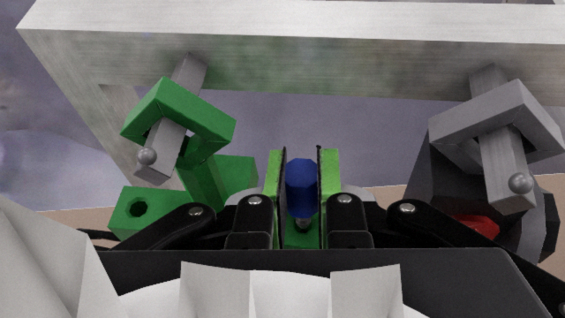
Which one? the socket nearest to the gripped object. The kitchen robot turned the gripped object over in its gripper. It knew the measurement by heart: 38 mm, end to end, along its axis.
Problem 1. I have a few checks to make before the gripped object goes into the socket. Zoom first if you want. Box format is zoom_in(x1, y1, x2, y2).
zoom_in(250, 170, 350, 270)
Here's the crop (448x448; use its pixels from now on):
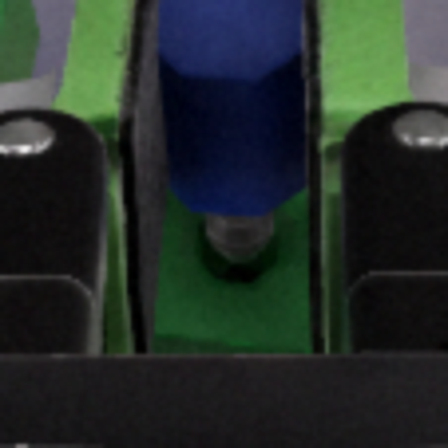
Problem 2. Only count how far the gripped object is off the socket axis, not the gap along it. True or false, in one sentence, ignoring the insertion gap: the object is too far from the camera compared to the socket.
False, it is not too far from the camera.
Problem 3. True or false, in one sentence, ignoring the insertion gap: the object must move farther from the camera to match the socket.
True, it must move farther from the camera.
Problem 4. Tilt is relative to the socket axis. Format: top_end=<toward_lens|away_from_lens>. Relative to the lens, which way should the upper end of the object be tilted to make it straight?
top_end=toward_lens
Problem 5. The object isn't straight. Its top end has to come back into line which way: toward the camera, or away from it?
toward
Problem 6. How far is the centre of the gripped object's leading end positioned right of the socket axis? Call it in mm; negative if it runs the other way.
0.2
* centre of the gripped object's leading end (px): (240, 249)
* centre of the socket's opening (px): (237, 237)
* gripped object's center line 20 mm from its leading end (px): (234, 132)
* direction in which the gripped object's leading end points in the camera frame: [0.06, 0.68, 0.73]
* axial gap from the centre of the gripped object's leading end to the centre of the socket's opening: 3.0 mm
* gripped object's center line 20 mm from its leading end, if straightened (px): (233, 160)
